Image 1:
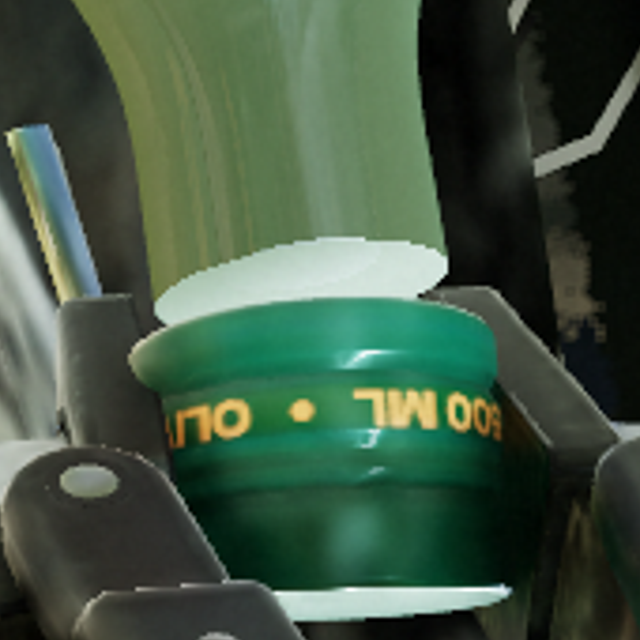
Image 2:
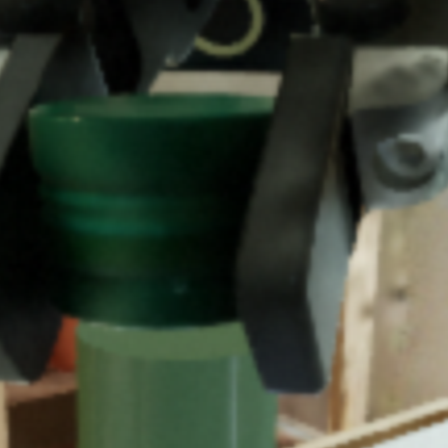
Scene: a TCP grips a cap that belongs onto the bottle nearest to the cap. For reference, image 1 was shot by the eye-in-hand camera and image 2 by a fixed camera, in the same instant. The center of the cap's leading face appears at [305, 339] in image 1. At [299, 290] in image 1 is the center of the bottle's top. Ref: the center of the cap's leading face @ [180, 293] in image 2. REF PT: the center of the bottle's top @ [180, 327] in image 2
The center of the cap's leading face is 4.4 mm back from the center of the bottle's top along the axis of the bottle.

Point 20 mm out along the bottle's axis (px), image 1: [333, 514]
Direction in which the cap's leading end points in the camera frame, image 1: [-0.02, -0.98, 0.20]
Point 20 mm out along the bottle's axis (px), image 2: [182, 167]
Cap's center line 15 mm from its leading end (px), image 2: [172, 172]
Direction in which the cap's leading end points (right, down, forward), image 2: [0.00, 0.95, 0.30]
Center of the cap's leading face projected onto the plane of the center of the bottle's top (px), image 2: [179, 328]
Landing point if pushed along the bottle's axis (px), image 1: [298, 291]
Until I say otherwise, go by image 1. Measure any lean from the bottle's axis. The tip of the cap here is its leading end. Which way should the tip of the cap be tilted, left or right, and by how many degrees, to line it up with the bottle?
Left, 4 degrees
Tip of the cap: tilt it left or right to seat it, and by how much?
Left by 4°
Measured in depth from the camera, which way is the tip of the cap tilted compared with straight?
Toward the camera
